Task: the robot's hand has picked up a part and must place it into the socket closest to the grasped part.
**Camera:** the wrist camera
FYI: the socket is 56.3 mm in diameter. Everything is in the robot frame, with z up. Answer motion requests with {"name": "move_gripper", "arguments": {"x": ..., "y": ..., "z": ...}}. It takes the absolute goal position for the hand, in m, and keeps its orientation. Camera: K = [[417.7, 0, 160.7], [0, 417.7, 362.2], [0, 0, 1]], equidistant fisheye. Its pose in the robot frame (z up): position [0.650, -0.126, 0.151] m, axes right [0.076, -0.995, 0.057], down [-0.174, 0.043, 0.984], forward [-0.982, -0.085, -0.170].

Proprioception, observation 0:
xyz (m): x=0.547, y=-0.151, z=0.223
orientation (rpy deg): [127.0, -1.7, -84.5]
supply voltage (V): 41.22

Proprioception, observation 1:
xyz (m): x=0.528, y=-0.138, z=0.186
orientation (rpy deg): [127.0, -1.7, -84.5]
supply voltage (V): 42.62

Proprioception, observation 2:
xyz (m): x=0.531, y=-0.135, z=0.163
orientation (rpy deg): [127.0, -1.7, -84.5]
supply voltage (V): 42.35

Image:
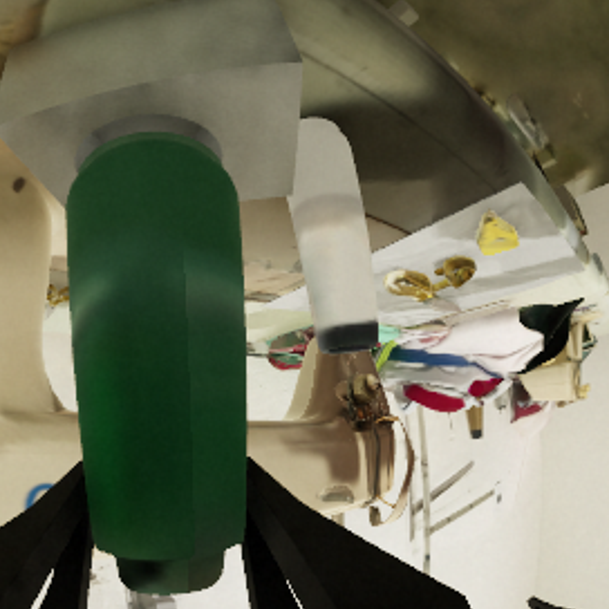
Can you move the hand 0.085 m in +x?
{"name": "move_gripper", "arguments": {"x": 0.616, "y": -0.135, "z": 0.163}}
